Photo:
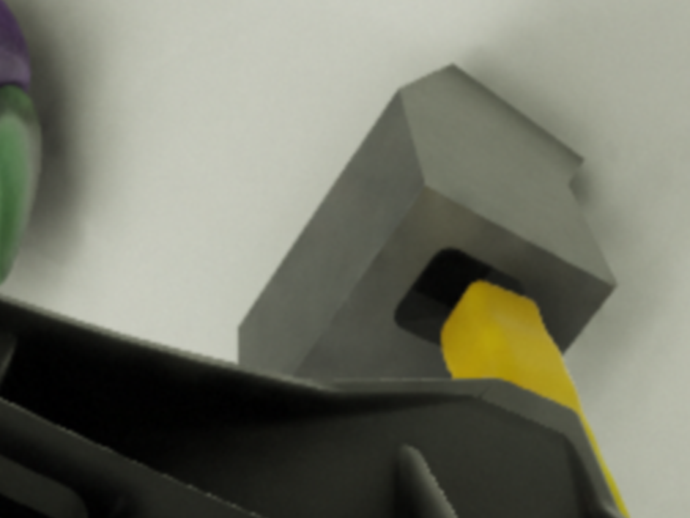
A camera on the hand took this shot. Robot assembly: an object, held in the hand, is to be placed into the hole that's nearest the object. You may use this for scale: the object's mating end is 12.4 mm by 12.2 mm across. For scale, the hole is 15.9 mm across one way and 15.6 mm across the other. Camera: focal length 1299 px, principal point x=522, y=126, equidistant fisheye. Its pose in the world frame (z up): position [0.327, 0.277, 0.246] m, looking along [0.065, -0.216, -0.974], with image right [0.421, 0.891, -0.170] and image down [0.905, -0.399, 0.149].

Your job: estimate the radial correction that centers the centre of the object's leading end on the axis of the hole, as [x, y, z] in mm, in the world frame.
[-2.0, -2.9, 1.5]
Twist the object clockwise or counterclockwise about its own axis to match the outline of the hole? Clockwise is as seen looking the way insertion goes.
Clockwise
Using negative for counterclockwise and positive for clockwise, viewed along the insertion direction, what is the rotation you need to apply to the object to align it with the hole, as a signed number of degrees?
+5.1°
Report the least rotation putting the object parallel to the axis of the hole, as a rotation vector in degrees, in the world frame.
[1, -1, 0]
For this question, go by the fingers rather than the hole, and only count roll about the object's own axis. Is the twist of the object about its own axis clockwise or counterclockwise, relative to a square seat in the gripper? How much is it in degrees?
Clockwise, 1.6 degrees
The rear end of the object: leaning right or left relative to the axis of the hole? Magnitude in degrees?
Right, 1.0 degrees
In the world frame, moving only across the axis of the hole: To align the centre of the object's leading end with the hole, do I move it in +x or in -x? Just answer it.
-x
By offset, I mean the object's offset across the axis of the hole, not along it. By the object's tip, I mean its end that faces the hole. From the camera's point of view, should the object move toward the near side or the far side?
Toward the near side.
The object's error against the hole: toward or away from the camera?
Away
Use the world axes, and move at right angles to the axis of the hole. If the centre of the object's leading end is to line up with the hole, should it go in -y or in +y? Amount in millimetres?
-y, 3 mm
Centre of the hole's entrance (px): x=459, y=304
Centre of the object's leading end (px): x=486, y=312
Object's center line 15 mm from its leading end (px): x=506, y=369
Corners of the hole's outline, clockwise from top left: x=444, y=241, x=531, y=286, x=473, y=363, x=386, y=321
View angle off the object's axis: 34.3 degrees
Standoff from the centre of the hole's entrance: 2 mm
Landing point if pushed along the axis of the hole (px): x=484, y=306
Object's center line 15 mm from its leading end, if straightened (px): x=504, y=369
